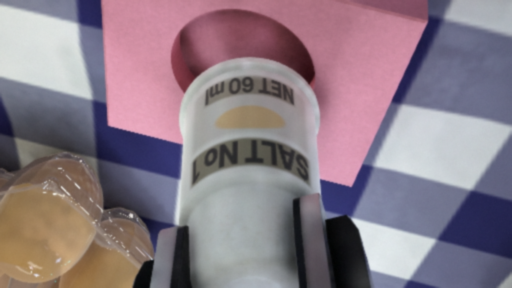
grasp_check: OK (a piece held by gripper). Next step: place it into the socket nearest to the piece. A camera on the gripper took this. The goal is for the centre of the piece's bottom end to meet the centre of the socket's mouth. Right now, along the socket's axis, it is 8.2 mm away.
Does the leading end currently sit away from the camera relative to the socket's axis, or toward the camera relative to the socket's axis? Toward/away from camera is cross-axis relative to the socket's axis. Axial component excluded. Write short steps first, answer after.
Leading end at (249, 117), socket at (241, 72)
Gap along the axis ≈ 8.2 mm
Pushed straight in, it lands at (254, 101)
Its miss has a component of 23.6 px away from the camera
Scale that way ≈ 2.27 px/mm
Offset = 23.6 / 2.27 = 10.4 mm
Answer: away

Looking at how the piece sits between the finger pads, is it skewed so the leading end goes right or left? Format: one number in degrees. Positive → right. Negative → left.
0

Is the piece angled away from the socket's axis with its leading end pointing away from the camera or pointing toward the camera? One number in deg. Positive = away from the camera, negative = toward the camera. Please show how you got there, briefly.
Leading end at (249, 117)
50 mm back along its center line: (251, 229)
If it were straight, that would be at (213, 245)
The difference has a component of 21.2 px toward the camera
At about 2.14 px/mm, that's 21.2 / 2.14 = 9.9 mm
Its rear end leans asin(9.9 / 50) = 11° that way, so its leading end points away from the camera
Answer: 11

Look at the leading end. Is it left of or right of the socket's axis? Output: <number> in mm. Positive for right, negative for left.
6.7

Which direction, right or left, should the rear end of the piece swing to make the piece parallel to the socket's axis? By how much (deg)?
left, 9 degrees

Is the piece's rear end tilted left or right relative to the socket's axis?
right
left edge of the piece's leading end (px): (181, 103)
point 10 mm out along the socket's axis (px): (235, 92)
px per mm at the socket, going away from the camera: 2.4
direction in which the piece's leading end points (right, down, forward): [-0.02, -0.60, 0.80]
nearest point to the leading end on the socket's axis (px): (236, 89)
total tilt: 15 degrees
